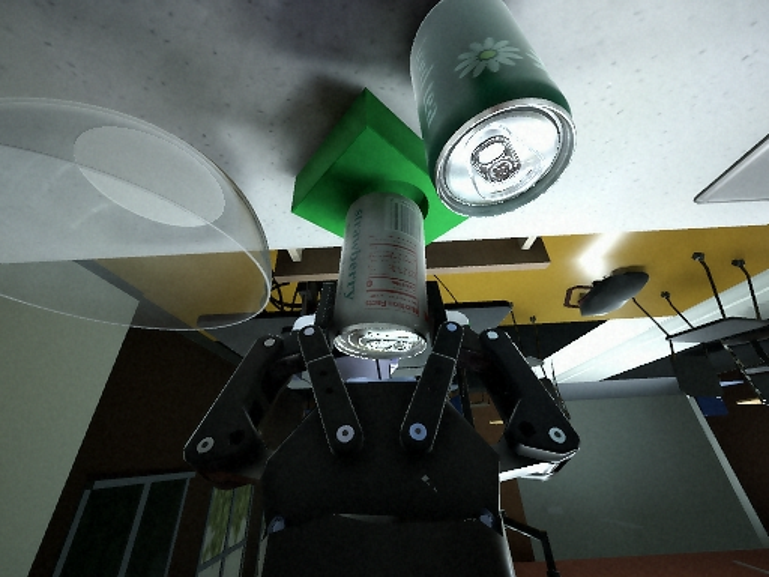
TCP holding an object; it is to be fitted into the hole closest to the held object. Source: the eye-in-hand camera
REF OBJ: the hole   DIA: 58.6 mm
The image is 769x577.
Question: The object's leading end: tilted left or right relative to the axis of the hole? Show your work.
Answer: Leading end at (384, 214)
50 mm back along its center line: (382, 268)
If it were straight, that would be at (388, 269)
The difference has a component of 5.4 px left
At about 1.48 px/mm, that's 5.4 / 1.48 = 3.6 mm
Its rear end leans asin(3.6 / 50) = 4° that way, so its leading end points right
Answer: right
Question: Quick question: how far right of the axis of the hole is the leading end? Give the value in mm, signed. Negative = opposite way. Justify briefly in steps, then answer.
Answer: Leading end at (384, 214), hole at (390, 211)
Gap along the axis ≈ 3.6 mm
Pushed straight in, it lands at (384, 210)
Its miss has a component of 6.1 px left
Scale that way ≈ 1.3 px/mm
Offset = 6.1 / 1.3 = 4.7 mm
Answer: -4.7
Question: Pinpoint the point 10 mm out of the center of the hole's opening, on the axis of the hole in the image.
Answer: (391, 221)
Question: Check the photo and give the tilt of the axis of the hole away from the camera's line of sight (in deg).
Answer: 46°
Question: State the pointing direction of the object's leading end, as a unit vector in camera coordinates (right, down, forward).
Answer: [0.03, -0.86, 0.51]
